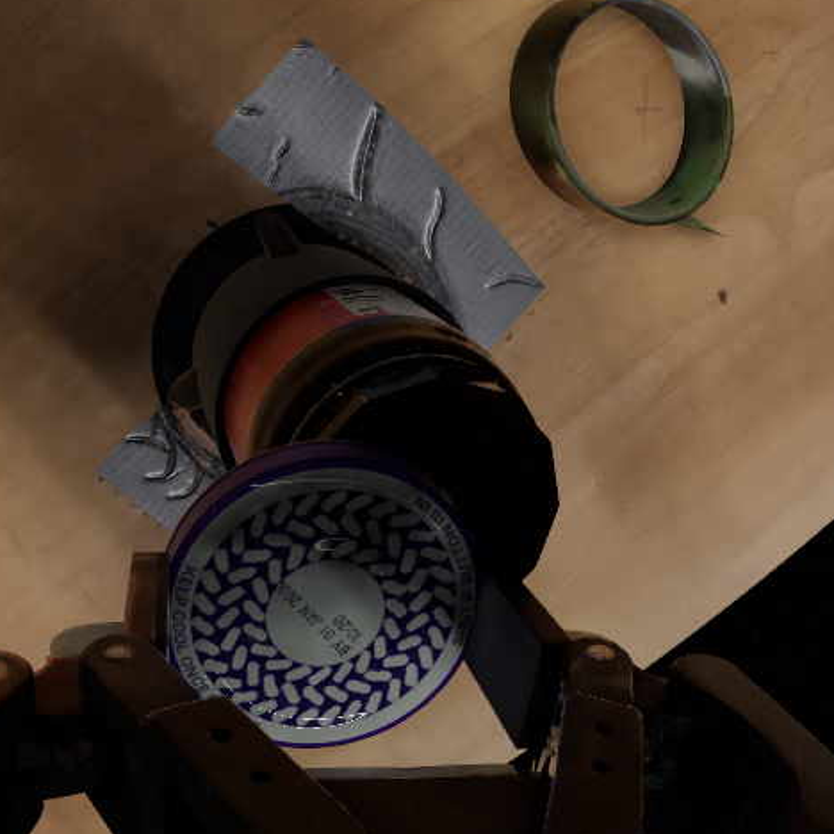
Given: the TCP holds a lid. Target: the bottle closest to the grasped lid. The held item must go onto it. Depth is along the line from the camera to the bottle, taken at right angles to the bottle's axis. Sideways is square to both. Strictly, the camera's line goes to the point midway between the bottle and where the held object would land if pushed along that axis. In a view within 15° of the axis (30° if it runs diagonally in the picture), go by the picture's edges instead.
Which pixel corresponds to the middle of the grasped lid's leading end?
(318, 595)
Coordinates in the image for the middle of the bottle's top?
(433, 516)
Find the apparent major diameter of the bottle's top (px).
281
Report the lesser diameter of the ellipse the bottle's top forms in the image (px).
239
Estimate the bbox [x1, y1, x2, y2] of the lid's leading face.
[156, 438, 471, 726]
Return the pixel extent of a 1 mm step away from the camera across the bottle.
4.0
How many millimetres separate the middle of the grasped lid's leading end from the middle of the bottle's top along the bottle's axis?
5.1 mm
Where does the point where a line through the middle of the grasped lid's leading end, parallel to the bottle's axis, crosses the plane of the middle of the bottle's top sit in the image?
(314, 583)
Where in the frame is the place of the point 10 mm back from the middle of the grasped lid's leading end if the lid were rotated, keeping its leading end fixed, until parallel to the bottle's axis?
(329, 621)
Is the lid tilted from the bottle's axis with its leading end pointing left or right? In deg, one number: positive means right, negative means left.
0.1
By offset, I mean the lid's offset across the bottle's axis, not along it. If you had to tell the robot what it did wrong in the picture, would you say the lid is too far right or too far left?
I'd say it's too far left.
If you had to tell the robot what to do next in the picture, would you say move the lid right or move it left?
I'd say move it right.
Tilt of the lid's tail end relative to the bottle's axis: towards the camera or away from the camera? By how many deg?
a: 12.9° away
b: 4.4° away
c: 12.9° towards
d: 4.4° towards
d
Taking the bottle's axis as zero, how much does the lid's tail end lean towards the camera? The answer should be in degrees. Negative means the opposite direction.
4.4
